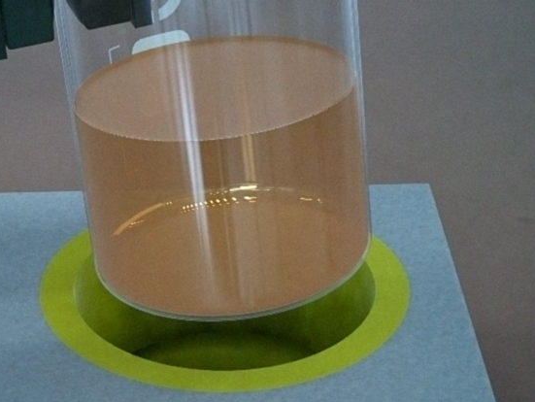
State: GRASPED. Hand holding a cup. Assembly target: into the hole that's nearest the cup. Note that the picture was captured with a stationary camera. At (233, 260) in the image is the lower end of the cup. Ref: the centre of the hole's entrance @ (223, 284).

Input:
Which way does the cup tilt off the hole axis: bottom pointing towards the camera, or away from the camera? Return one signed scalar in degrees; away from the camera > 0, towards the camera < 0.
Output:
-4

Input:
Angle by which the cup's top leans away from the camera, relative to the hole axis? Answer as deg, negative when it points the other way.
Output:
4

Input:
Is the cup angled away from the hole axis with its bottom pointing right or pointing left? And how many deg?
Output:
right, 6°

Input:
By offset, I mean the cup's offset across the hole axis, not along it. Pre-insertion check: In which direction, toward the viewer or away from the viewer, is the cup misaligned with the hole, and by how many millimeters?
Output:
Away from the viewer, 3 mm

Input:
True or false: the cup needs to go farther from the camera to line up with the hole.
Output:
False
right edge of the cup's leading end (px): (366, 248)
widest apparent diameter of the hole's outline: 301 px
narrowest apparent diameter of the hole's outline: 159 px
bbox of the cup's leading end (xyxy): [102, 203, 366, 325]
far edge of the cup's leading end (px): (234, 204)
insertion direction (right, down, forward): [0.01, 0.85, 0.52]
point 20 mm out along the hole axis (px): (223, 214)
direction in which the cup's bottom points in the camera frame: [0.11, 0.88, 0.46]
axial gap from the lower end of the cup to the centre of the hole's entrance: 5 mm
